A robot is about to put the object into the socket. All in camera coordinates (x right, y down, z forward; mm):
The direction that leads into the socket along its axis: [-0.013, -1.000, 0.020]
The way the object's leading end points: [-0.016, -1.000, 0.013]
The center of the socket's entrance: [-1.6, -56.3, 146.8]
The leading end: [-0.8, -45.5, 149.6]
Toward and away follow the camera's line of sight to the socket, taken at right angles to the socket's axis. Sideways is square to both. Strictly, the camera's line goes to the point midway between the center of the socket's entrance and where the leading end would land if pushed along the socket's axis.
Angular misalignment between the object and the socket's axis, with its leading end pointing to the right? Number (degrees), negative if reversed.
-0.2

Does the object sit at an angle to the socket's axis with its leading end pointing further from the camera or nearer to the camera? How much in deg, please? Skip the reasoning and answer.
Nearer, 0.4 deg

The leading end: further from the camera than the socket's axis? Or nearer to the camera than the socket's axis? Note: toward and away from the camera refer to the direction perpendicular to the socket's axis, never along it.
Further

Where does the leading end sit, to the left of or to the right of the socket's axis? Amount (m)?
Right, 0.001 m
